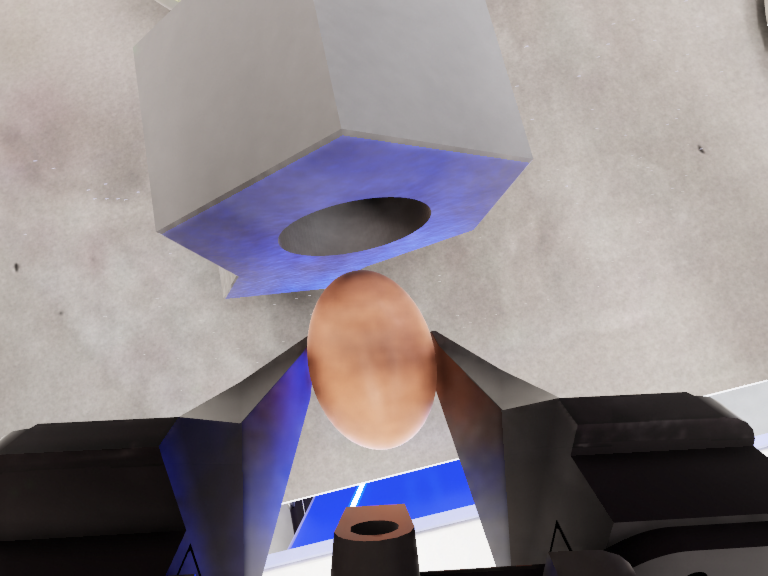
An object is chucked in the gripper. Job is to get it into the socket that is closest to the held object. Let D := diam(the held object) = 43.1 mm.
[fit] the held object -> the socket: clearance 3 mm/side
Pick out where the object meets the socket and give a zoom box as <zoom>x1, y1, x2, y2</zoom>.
<zoom>170, 146, 600, 576</zoom>
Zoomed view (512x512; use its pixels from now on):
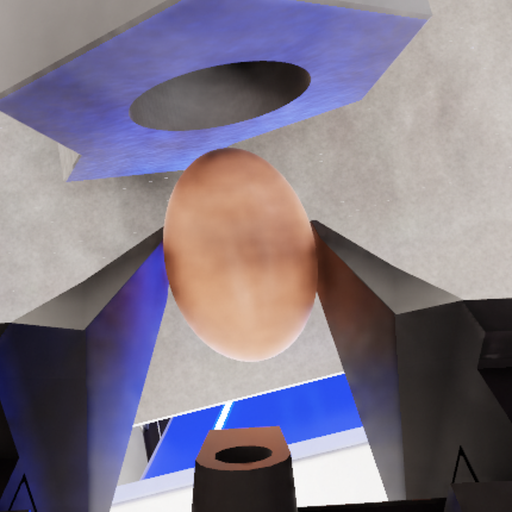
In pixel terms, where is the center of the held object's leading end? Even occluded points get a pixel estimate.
(217, 148)
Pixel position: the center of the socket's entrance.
(221, 101)
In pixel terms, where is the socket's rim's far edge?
(225, 125)
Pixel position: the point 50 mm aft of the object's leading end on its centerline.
(254, 317)
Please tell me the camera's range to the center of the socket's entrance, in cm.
12.0 cm
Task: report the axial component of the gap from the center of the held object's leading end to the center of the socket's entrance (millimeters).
10.3 mm
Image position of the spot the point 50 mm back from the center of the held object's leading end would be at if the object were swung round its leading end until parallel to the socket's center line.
(255, 326)
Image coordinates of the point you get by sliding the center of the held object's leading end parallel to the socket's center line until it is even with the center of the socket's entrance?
(210, 114)
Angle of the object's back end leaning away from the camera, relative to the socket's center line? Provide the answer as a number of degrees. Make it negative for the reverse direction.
11
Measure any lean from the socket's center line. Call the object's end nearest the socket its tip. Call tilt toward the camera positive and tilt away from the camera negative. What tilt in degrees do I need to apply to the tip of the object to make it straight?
-11°
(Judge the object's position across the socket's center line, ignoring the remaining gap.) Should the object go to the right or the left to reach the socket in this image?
The right
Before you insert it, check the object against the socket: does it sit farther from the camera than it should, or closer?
Farther
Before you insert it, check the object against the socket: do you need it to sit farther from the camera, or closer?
Closer
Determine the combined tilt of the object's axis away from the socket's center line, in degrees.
11°
